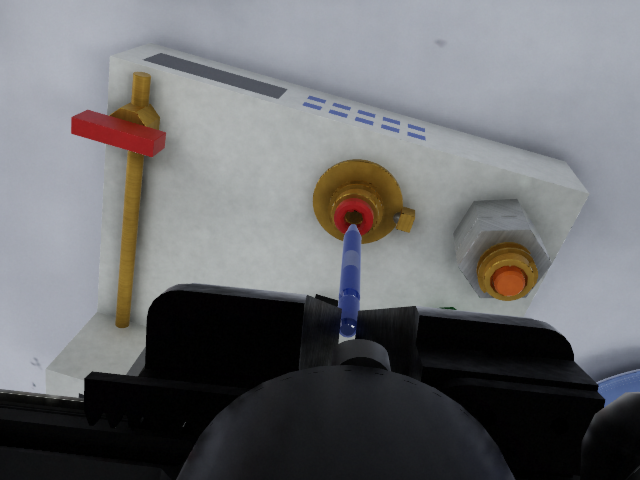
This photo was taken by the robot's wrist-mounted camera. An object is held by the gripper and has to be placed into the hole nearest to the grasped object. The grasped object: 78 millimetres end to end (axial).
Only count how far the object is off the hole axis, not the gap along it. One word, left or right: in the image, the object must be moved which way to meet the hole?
left

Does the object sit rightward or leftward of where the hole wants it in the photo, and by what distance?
Rightward, 0.7 mm

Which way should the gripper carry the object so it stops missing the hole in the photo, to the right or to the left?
It should carry it to the left.

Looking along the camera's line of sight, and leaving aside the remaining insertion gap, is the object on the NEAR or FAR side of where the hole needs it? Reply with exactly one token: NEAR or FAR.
FAR

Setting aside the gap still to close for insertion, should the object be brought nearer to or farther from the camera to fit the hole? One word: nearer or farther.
nearer

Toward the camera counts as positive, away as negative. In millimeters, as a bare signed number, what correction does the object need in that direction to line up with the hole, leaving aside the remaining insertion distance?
2.3

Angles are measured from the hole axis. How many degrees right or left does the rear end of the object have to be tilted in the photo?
4° left.

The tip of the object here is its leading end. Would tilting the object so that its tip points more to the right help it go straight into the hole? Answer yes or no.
yes
